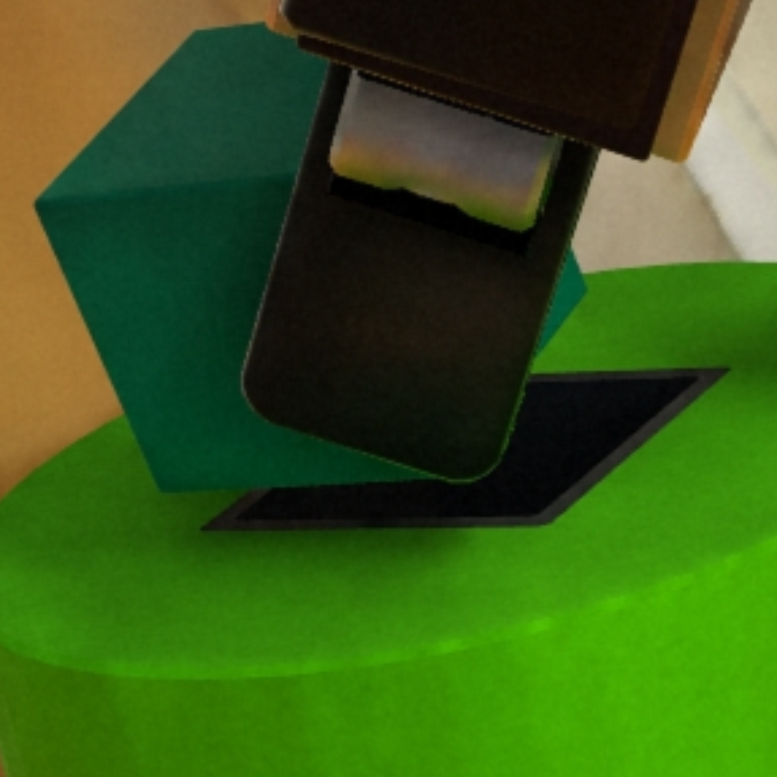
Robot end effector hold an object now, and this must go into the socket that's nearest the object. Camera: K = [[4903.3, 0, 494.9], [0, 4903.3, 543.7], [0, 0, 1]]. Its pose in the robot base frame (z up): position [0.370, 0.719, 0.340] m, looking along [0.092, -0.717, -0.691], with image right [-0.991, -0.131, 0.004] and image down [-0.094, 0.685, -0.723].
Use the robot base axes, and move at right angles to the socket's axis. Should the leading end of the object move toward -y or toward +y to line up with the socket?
-y

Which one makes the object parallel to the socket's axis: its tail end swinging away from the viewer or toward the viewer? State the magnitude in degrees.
away, 8 degrees

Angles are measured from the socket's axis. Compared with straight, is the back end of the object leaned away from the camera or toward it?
Toward the camera

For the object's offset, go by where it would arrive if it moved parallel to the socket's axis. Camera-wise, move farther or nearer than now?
Farther

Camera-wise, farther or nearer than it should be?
Nearer

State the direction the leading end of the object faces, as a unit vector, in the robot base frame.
[-0.36, 0.19, -0.91]

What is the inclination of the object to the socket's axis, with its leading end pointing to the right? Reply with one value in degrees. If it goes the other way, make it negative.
8

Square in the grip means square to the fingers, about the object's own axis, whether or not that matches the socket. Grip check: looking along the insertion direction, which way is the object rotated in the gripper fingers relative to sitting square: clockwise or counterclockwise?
Clockwise

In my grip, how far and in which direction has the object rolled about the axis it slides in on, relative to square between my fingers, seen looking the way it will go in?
18° clockwise

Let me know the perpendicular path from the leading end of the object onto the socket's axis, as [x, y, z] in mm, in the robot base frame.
[-5.9, -2.9, 0.6]
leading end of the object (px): (376, 393)
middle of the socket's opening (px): (468, 448)
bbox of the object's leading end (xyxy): [157, 291, 592, 497]
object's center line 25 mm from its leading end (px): (272, 140)
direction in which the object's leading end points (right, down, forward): [0.33, 0.82, 0.46]
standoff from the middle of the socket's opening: 7.1 mm
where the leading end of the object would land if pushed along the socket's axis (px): (394, 470)
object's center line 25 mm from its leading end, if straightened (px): (307, 115)
